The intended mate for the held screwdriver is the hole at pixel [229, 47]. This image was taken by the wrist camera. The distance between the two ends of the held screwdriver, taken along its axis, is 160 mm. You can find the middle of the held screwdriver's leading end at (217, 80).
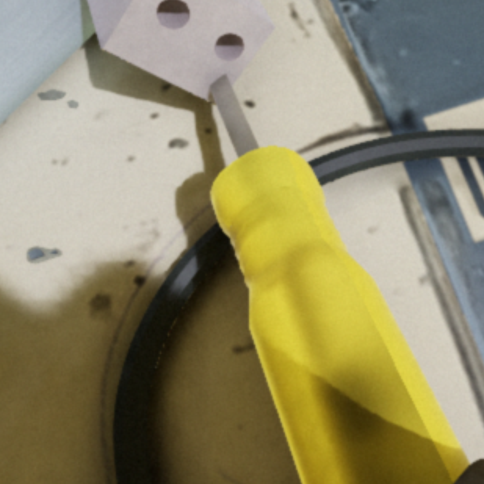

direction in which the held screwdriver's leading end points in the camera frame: [-0.39, -0.74, 0.55]
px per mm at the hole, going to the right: 3.5
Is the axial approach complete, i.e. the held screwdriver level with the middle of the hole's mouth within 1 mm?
yes
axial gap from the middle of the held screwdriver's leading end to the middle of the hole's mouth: 0.3 mm
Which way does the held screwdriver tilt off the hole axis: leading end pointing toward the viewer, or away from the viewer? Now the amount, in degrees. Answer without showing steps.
away, 1 degree
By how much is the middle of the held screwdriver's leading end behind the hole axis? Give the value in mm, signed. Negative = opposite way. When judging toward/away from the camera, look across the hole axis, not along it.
+7.9
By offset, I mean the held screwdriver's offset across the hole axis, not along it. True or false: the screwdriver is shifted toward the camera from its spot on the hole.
False
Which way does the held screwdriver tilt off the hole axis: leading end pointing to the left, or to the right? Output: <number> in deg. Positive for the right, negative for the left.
+1
